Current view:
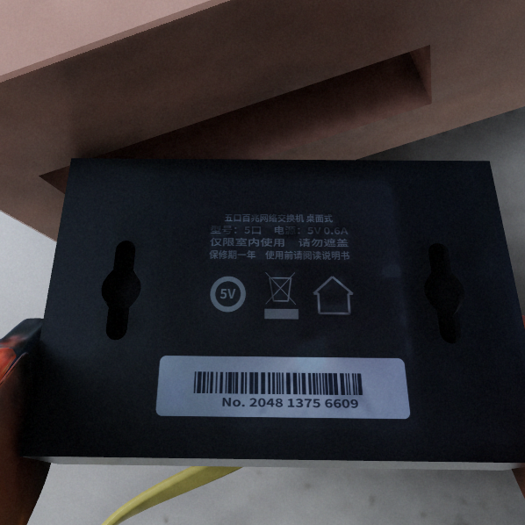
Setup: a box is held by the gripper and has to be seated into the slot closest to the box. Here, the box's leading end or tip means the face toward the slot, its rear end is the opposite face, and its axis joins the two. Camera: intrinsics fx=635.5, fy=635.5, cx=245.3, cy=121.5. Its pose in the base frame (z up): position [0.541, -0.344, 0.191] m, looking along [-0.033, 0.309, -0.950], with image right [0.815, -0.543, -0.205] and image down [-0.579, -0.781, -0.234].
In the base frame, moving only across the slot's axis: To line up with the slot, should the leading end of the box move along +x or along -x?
-x
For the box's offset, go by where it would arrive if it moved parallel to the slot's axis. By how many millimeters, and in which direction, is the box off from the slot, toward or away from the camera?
4.0 mm away from the camera
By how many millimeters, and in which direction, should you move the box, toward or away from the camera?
4.0 mm toward the camera
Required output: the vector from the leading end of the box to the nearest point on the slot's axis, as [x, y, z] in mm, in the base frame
[-3.7, 2.4, 4.5]
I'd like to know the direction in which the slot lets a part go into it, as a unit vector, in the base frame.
[0.30, 0.92, -0.24]
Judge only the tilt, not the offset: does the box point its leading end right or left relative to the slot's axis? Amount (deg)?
13 degrees right
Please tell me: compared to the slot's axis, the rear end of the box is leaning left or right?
left
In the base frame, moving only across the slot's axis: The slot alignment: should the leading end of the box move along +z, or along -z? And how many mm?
4.5 mm +z
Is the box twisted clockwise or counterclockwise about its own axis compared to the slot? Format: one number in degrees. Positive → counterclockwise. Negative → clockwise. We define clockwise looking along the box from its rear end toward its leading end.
-15
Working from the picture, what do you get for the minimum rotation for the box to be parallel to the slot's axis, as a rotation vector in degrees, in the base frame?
[4, 2, 12]
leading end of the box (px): (277, 184)
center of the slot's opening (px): (242, 138)
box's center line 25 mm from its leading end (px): (279, 303)
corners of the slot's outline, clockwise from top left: (38, 175), (430, 44), (431, 103), (91, 213)
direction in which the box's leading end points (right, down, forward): [0.01, -0.86, 0.52]
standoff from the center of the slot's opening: 10.7 mm
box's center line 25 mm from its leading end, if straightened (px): (308, 300)
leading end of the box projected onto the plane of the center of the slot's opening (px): (266, 141)
